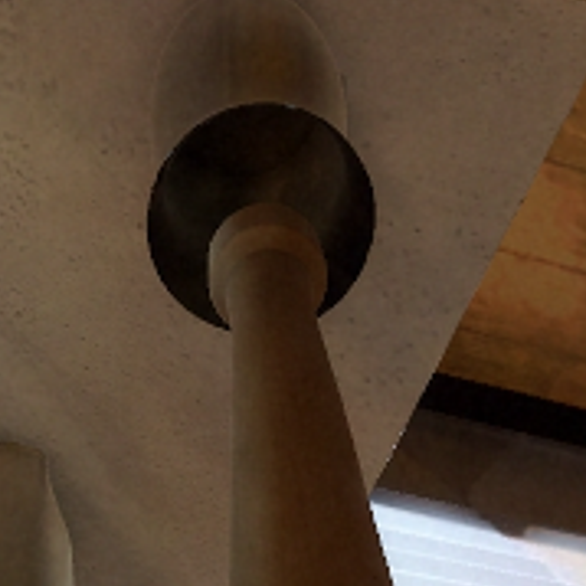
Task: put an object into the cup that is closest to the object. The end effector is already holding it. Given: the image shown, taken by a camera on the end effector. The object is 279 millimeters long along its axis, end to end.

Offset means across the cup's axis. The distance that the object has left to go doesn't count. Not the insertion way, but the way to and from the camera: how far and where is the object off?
7.2 mm too far from the camera
